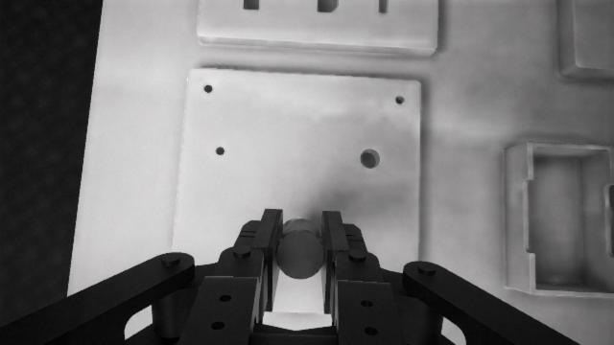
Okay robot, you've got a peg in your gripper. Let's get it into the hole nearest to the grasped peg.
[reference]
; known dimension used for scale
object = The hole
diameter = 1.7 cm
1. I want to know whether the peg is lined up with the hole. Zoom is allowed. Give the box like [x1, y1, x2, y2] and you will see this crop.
[250, 190, 350, 290]
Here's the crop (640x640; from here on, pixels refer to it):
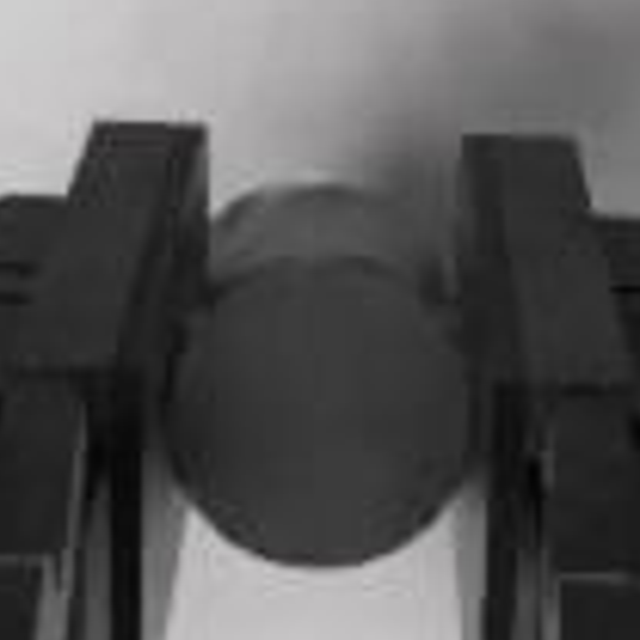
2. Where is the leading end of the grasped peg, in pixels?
(329, 299)
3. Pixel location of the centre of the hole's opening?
(300, 300)
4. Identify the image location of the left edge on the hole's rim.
(176, 300)
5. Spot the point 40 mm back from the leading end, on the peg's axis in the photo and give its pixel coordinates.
(321, 385)
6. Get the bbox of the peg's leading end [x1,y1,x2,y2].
[213, 184, 446, 415]
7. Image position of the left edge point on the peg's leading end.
(213, 299)
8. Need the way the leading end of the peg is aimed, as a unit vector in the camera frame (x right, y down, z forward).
[0.00, 0.04, 1.00]
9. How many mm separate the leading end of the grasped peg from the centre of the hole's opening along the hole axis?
Hard to tell from nearly end-on: roughly 0 to 6 mm. A side view would help.
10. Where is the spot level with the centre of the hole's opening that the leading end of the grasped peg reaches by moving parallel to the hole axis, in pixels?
(329, 298)
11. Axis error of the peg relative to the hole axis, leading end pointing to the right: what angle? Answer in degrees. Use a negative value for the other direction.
1
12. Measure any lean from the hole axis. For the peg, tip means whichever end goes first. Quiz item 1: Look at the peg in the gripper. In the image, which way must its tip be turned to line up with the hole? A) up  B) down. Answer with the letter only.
B
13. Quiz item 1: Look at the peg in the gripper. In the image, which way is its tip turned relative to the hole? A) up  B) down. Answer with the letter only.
A
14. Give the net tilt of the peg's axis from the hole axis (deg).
5°
